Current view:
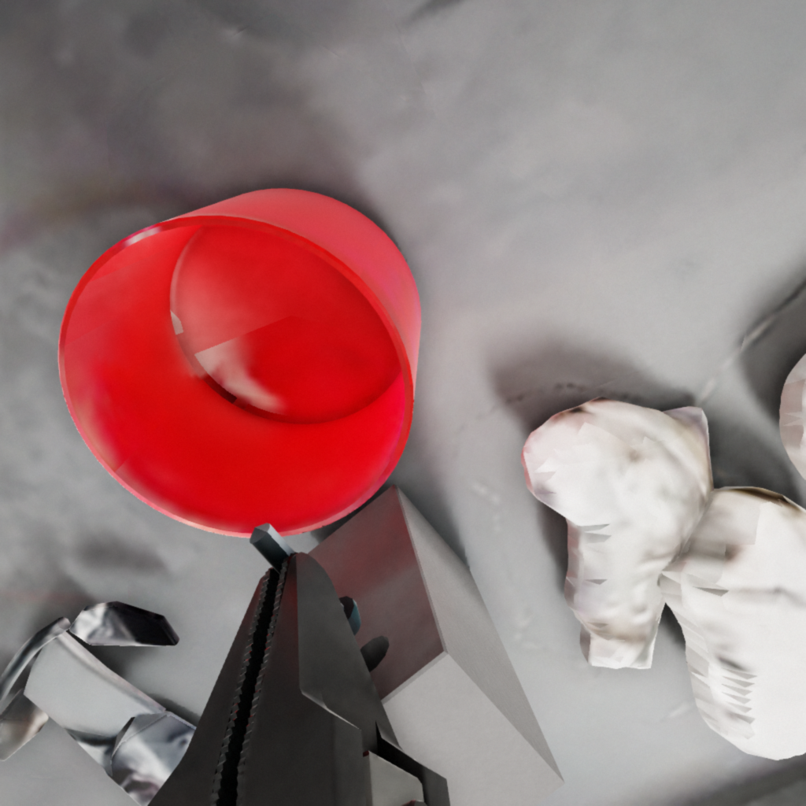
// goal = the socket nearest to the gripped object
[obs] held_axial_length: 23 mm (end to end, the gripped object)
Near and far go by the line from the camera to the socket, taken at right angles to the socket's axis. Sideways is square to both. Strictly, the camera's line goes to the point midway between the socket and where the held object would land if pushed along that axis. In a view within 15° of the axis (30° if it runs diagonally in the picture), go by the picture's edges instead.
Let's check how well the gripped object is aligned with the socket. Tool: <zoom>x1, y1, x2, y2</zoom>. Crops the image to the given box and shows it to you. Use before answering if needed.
<zoom>200, 510, 450, 760</zoom>
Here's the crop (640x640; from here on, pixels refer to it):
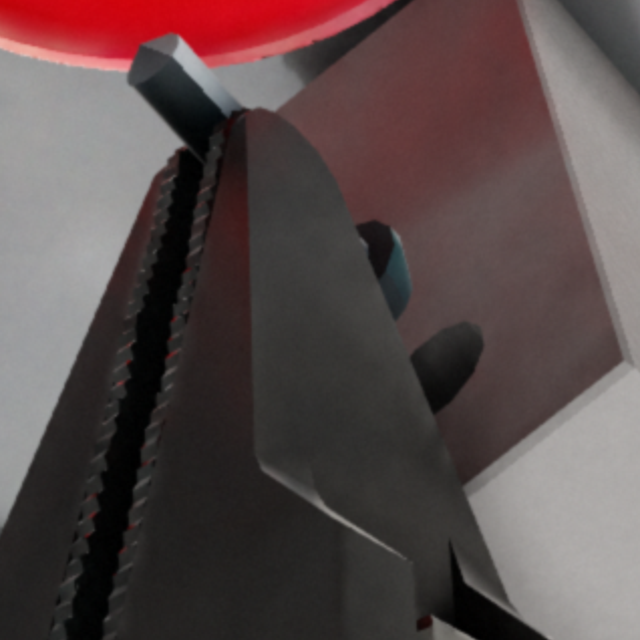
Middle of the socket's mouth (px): [432, 375]
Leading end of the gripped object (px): [382, 311]
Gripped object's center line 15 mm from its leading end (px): [225, 137]
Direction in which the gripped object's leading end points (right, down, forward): [0.58, 0.75, 0.31]
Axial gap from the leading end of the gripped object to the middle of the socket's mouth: 5.2 mm
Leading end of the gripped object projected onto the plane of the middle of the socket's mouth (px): [438, 370]
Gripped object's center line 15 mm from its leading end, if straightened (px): [216, 134]
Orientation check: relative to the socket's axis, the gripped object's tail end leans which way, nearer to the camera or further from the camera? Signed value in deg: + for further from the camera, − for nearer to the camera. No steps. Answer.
-5
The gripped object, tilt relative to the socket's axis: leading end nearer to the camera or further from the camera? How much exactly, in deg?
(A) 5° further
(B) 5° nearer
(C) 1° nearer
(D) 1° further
A
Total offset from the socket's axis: 0.5 mm
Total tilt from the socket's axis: 5°
